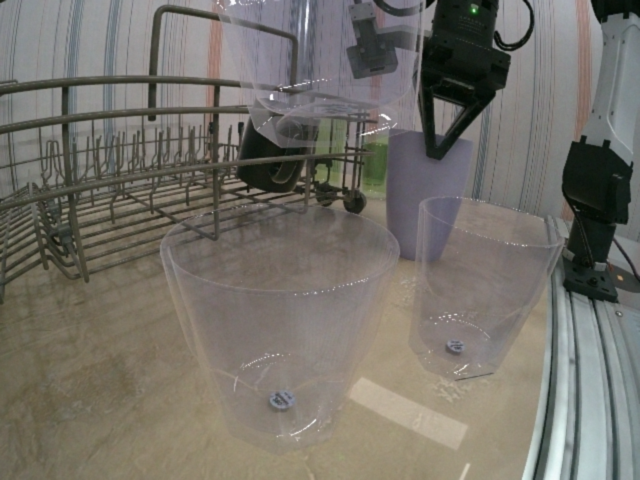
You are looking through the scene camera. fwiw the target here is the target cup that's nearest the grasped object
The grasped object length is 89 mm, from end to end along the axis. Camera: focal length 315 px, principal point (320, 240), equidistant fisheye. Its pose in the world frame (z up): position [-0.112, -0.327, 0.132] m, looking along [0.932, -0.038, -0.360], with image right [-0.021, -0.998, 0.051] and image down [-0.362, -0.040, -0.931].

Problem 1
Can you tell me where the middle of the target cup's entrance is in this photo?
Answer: (279, 232)
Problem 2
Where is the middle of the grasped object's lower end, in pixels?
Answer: (337, 117)
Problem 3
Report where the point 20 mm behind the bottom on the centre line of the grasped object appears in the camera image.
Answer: (331, 68)
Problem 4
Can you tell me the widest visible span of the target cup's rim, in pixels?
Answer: 226
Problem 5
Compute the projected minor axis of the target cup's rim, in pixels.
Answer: 84
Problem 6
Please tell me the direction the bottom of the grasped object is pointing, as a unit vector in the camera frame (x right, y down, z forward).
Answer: [0.11, 0.76, 0.63]
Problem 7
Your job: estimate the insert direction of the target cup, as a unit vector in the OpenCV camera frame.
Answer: [-0.05, 0.93, 0.36]
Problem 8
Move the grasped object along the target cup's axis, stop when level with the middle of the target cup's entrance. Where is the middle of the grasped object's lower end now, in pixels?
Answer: (331, 215)
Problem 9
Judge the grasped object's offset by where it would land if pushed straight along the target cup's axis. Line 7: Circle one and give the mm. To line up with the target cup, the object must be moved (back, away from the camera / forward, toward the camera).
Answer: Forward, toward the camera, 23 mm
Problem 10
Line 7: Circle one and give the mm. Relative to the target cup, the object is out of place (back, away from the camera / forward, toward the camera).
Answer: Back, away from the camera, 23 mm
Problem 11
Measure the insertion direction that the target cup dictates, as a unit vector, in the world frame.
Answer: [0.00, 0.00, -1.00]
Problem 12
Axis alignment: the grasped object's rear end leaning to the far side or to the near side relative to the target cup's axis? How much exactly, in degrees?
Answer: 18° to the near side
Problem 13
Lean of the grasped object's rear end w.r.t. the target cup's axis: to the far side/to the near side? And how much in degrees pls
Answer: 18° to the near side
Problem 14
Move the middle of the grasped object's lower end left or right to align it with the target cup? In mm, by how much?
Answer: 19 mm left
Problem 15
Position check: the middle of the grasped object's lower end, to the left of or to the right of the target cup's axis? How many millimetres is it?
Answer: 19 mm right
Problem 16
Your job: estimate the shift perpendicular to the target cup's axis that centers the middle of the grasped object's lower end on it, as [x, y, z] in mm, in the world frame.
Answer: [-23.1, 19.1, 0.0]
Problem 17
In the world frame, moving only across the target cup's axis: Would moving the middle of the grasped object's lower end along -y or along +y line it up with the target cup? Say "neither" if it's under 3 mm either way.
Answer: +y
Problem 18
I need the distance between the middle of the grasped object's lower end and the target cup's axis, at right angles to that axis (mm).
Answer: 30
